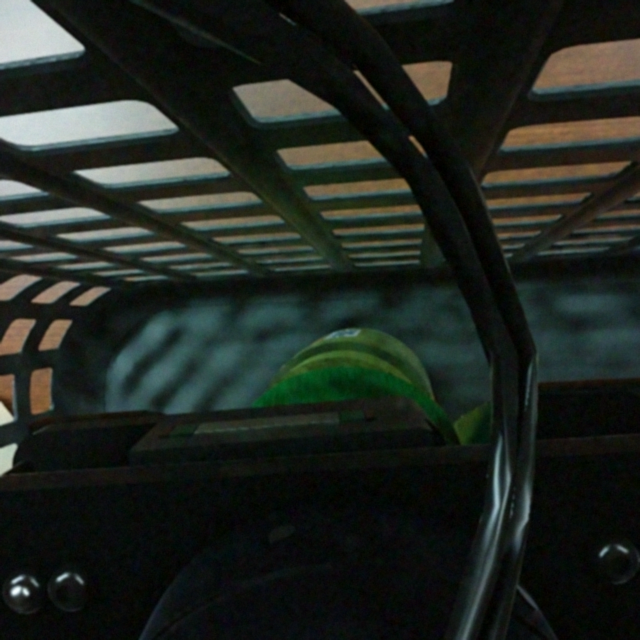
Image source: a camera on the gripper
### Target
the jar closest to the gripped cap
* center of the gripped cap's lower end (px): [344, 473]
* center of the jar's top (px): [339, 447]
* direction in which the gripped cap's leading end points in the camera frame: [0.02, -0.35, 0.94]
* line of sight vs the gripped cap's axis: 36°
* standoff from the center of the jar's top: 23.5 mm
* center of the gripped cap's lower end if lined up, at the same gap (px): [330, 472]
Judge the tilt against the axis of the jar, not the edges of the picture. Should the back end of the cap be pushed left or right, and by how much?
Left, 12°
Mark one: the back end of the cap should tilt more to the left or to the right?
left
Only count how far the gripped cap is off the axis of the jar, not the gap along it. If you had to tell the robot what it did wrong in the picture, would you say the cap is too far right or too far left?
I'd say it's too far right.
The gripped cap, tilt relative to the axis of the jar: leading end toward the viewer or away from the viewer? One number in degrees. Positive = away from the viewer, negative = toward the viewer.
-14
